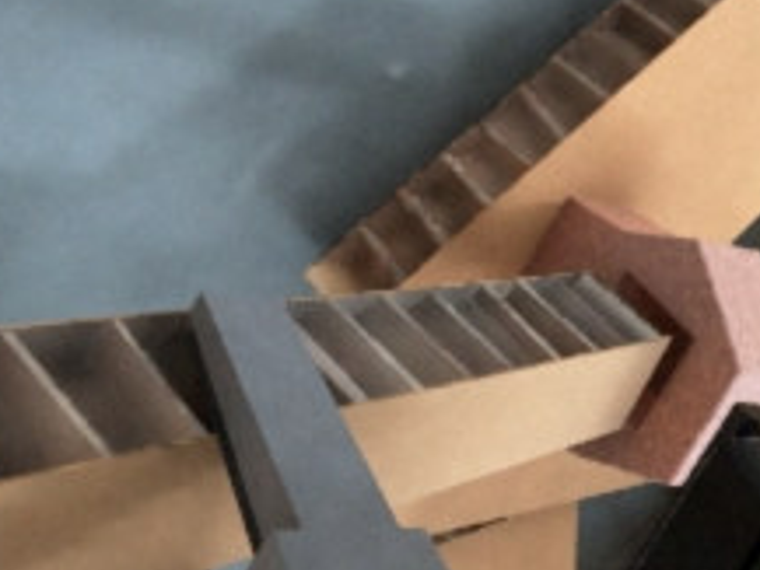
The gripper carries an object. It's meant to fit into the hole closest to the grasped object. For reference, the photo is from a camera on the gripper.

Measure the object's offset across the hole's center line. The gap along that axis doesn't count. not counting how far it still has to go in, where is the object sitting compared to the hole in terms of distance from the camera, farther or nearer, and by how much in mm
farther, 3.6 mm
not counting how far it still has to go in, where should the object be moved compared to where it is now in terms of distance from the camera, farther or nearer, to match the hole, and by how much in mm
nearer, 3.6 mm
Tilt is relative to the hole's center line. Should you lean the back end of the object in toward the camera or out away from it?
away
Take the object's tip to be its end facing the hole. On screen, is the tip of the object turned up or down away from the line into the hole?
up
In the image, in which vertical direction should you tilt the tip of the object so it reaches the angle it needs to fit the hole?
Down
